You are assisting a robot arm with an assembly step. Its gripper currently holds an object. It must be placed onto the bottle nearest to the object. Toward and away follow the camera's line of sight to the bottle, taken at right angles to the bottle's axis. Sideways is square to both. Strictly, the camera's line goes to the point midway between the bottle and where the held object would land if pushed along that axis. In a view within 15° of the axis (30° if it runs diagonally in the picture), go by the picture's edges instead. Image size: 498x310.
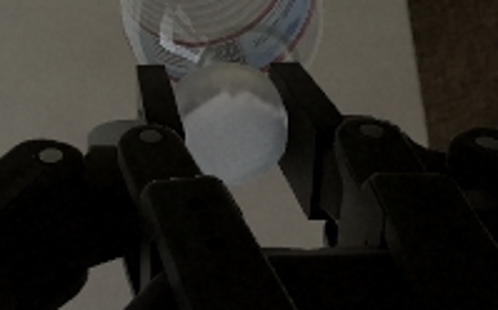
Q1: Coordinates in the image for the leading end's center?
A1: [220, 113]
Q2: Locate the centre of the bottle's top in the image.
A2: [256, 92]
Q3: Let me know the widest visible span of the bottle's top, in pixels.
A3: 91 px
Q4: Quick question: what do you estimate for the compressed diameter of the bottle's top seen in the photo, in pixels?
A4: 75 px
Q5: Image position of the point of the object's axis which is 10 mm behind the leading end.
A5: [229, 137]
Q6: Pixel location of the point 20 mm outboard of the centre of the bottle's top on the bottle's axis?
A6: [276, 137]
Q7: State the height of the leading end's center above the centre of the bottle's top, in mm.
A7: 8 mm
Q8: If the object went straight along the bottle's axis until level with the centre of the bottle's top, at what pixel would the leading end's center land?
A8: [215, 95]
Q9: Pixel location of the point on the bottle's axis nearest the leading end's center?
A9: [264, 109]
